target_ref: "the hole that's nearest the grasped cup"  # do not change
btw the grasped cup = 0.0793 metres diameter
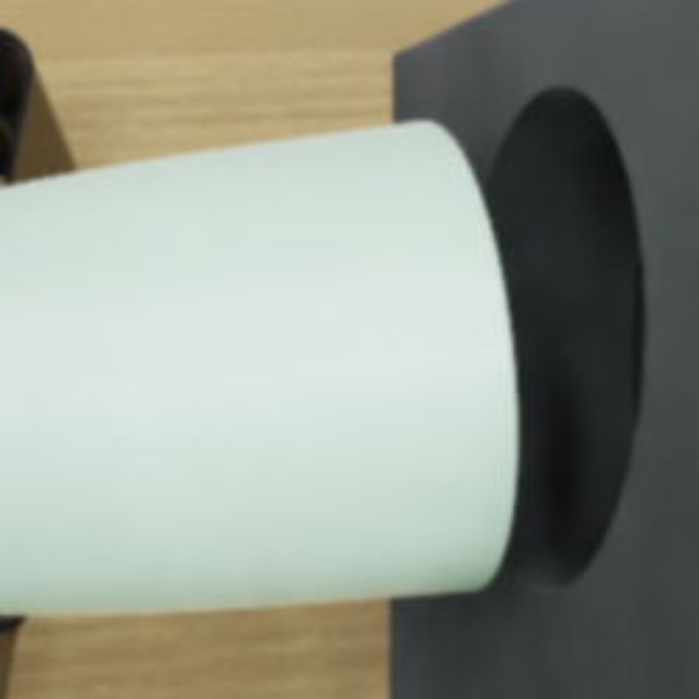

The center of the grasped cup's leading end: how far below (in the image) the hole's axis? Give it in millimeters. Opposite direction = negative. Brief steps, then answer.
Leading end at (449, 354), hole at (548, 337)
Gap along the axis ≈ 8.2 mm
Pushed straight in, it lands at (496, 355)
Its miss has a component of 19.2 px down in the image
Scale that way ≈ 6.13 px/mm
Offset = 19.2 / 6.13 = 3.1 mm
Answer: 3.1

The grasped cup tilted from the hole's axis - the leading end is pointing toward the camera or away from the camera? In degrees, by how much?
Toward, 4°

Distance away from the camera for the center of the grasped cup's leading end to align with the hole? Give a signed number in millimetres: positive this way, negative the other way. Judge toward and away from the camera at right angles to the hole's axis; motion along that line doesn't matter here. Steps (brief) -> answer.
Leading end at (449, 354), hole at (548, 337)
Gap along the axis ≈ 8.2 mm
Pushed straight in, it lands at (496, 355)
Its miss has a component of 51.2 px away from the camera
Scale that way ≈ 2.08 px/mm
Offset = 51.2 / 2.08 = 24.6 mm
Answer: -24.6

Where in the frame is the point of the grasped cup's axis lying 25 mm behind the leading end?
(299, 370)

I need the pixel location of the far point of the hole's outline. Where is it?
(464, 336)

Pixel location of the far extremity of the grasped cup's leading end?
(391, 350)

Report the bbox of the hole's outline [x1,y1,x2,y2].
[464, 86, 644, 592]

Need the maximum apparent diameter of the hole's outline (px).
507 px

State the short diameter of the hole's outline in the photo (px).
178 px

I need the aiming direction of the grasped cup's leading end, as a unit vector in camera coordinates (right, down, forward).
[0.92, -0.10, 0.39]

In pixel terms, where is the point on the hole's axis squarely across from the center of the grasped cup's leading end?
(499, 336)

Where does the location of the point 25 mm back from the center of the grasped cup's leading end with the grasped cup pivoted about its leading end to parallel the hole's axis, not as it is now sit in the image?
(301, 351)

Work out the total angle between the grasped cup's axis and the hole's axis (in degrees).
8°
